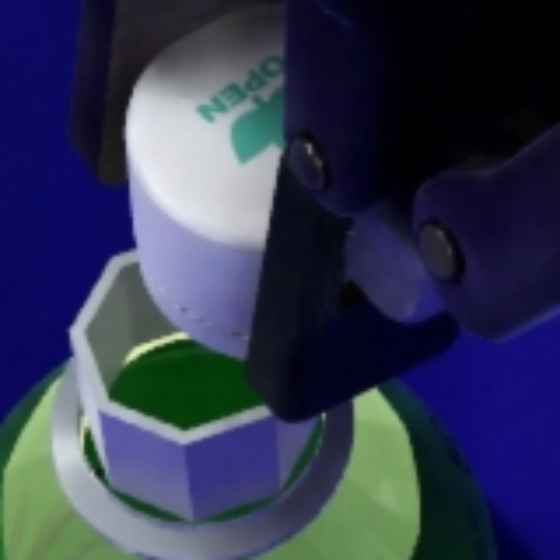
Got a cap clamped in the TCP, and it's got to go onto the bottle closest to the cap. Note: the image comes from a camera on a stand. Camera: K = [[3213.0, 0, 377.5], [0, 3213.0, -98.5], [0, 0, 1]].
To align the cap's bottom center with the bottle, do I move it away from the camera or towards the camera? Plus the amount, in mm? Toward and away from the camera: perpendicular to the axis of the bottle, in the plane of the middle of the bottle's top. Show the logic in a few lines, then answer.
Bottom at (284, 239), bottle at (191, 334)
Gap along the axis ≈ 4.6 mm
Pushed straight on, it lands at (286, 262)
Its miss has a component of 62.4 px away from the camera
Scale that way ≈ 8.57 px/mm
Offset = 62.4 / 8.57 = 7.3 mm
Answer: Towards, 7.3 mm
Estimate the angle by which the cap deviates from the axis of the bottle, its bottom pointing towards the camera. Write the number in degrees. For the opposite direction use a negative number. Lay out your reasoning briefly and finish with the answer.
If it were straight, the cap would be seen about 31° from end-on
It's seen about 34° from end-on
Its rear end leans 34 - 31 = 3° away from the camera, so its bottom points towards the camera
Answer: 3
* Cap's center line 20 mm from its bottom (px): (278, 122)
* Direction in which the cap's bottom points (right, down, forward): [0.01, 0.64, 0.77]
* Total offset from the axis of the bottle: 12.5 mm
